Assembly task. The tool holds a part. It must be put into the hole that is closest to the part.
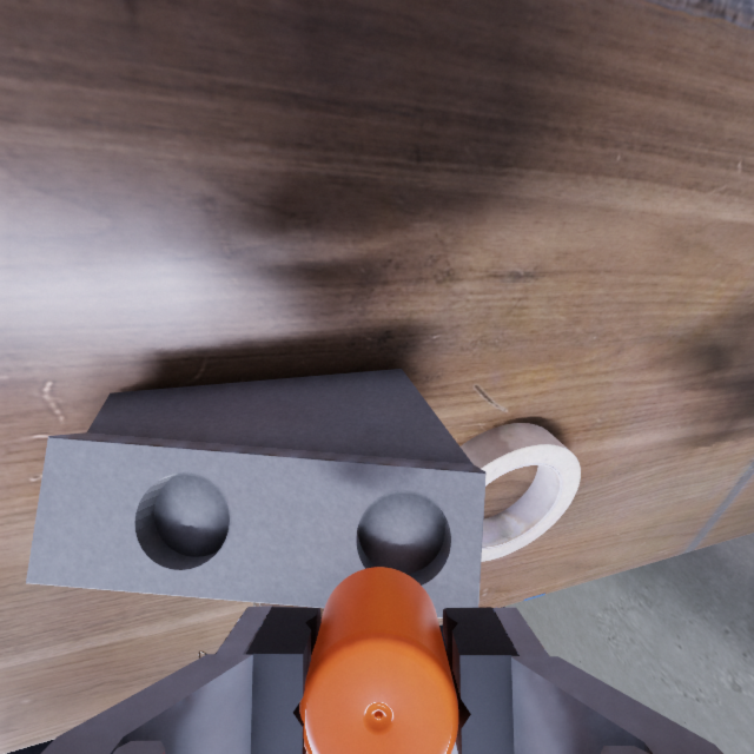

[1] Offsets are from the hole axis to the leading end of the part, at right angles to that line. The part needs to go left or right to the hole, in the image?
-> Right

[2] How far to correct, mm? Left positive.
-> -8.9 mm

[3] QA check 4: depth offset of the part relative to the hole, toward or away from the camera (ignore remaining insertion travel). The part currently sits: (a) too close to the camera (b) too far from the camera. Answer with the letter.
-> b
